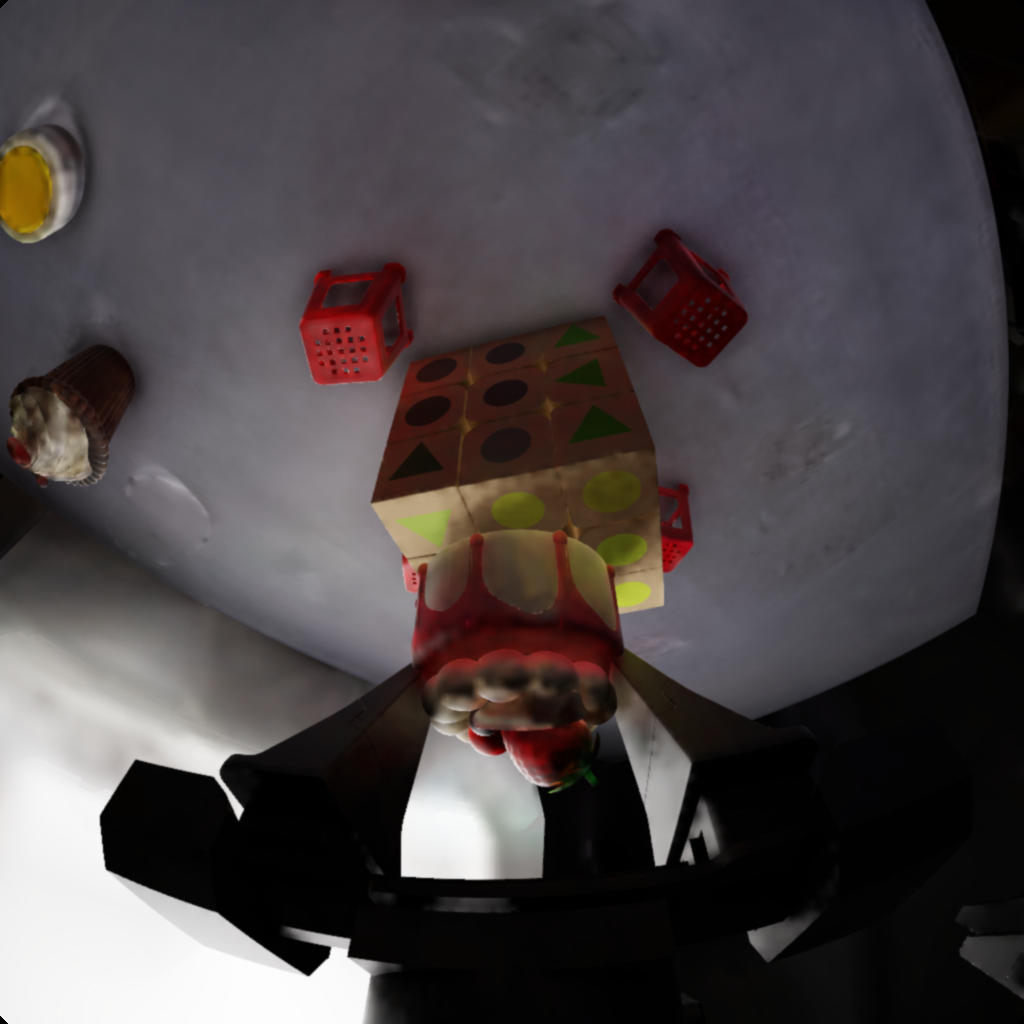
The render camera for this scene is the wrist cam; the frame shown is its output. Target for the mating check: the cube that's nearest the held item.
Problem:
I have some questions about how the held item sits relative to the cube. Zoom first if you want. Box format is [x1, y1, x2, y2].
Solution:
[280, 484, 820, 1024]
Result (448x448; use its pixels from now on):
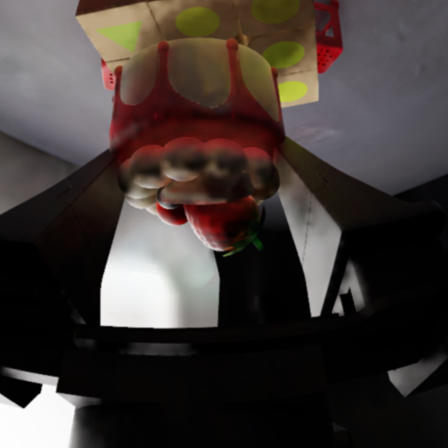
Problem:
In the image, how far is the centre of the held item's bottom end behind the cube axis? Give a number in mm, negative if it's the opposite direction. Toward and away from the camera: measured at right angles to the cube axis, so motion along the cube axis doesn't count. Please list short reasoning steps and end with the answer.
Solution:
Leading end at (194, 85), cube at (214, 67)
Gap along the axis ≈ 9.3 mm
Pushed straight on, it lands at (193, 67)
Its miss has a component of 0.8 px toward the viewer
Scale that way ≈ 1.42 px/mm
Offset = 0.8 / 1.42 = 0.6 mm
Final answer: -0.6
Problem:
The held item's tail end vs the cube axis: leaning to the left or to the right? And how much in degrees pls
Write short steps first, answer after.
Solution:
Leading end at (194, 85)
50 mm back along its center line: (198, 203)
If it were straight, that would be at (196, 203)
The difference has a component of 1.6 px to the right
At about 2.9 px/mm, that's 1.6 / 2.9 = 0.6 mm
Its tail end leans asin(0.6 / 50) = 1° that way, so its leading end points to the left
Final answer: 1 degree right
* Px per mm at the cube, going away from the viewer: 1.4
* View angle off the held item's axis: 56 degrees
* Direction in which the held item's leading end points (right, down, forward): [-0.03, -0.73, 0.68]
